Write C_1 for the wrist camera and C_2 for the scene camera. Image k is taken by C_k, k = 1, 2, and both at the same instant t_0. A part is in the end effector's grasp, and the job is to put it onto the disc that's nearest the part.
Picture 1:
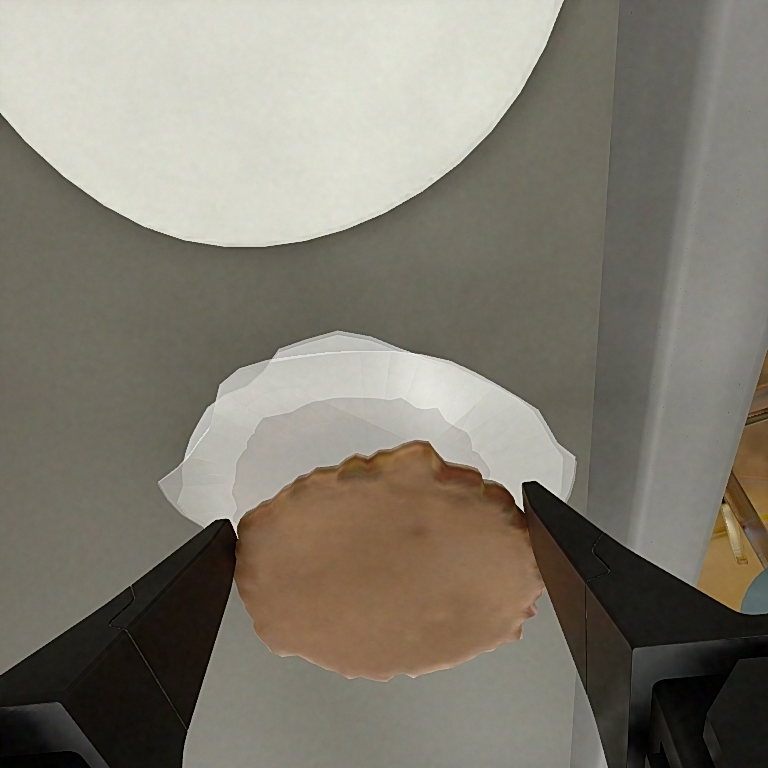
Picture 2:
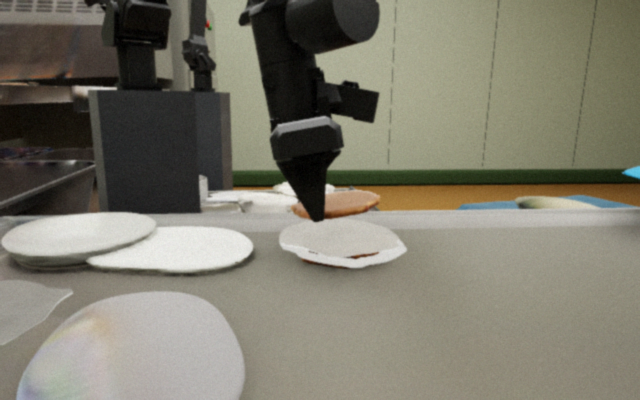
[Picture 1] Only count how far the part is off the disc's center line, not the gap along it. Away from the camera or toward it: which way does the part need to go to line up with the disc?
away
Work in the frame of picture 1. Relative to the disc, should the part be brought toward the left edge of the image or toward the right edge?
It should be brought toward the left edge.
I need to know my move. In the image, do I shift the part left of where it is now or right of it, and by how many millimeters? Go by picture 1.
Left of it, 6.0 mm
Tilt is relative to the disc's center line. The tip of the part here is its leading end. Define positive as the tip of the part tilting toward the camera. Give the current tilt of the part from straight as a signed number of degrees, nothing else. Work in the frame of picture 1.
-10
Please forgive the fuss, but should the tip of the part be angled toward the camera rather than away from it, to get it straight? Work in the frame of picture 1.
Yes
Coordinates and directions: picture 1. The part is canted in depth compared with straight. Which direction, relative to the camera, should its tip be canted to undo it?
Toward the camera
